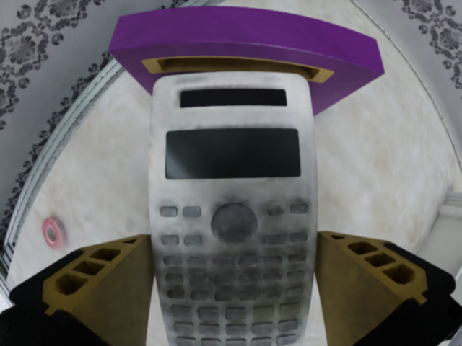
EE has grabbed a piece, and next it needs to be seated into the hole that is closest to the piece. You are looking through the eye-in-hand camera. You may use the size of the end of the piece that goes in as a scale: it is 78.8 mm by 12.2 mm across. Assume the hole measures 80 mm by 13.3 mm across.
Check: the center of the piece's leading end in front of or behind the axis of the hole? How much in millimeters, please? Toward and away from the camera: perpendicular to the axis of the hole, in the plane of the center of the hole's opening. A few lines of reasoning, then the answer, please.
Leading end at [230, 76], hole at [239, 65]
Gap along the axis ≈ 2.9 mm
Pushed straight in, it lands at [231, 71]
Its miss has a component of 6.7 px away from the viewer
Scale that way ≈ 0.93 px/mm
Offset = 6.7 / 0.93 = 7.2 mm
So: Behind, 7.2 mm

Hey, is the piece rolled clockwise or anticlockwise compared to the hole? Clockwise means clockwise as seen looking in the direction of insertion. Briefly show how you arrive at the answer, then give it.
Across its leading end, its midline runs from [162, 81] to [299, 78]
Matched to the hole, that would run from [161, 80] to [298, 79]
So it's rolled about 2° anticlockwise
So: Anticlockwise

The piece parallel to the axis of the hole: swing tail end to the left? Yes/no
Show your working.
Leading end at [230, 76]
50 mm back along its center line: [233, 173]
If it were straight, that would be at [226, 173]
The difference has a component of 6.5 px to the right
At about 2.15 px/mm, that's 6.5 / 2.15 = 3.0 mm
Its tail end leans asin(3.0 / 50) = 3° that way, so its leading end points to the left
So: Yes

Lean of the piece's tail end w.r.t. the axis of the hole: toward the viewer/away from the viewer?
Toward

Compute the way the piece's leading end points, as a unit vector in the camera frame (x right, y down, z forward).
[-0.02, -1.00, 0.08]
